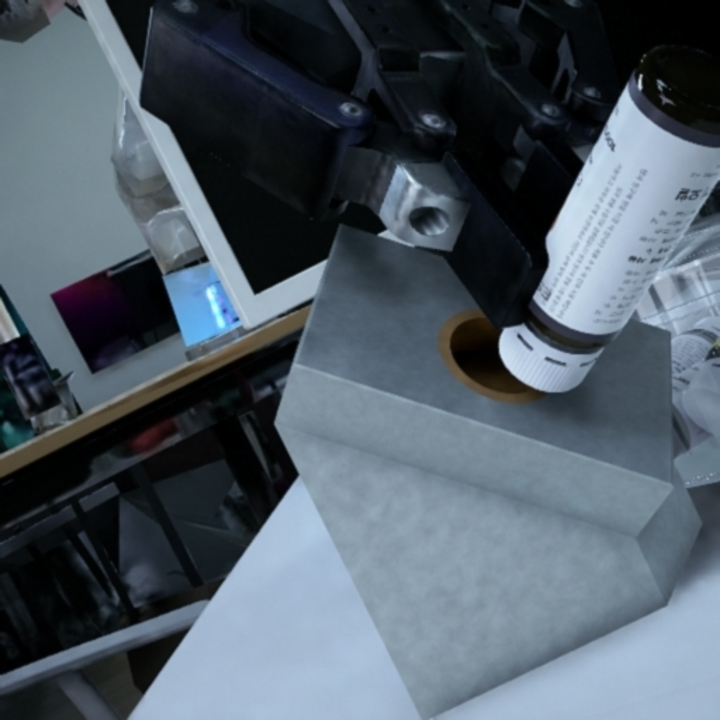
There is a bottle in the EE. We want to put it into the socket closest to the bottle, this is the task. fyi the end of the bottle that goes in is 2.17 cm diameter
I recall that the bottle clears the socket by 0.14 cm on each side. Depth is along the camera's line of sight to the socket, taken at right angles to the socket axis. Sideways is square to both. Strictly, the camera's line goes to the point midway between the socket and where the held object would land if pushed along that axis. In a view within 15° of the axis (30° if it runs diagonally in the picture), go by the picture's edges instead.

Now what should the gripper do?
Move the bottle 9.2 mm to the left and 2.8 mm further from the camera. Then slide it straight in.
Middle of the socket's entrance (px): (498, 354)
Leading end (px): (540, 359)
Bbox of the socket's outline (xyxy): [450, 317, 546, 393]
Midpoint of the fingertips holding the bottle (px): (576, 286)
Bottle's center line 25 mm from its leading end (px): (584, 282)
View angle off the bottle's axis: 49°
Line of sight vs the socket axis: 48°
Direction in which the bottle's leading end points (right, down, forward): [-0.26, 0.66, 0.70]
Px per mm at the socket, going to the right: 4.2
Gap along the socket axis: 7.1 mm
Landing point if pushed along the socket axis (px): (529, 379)
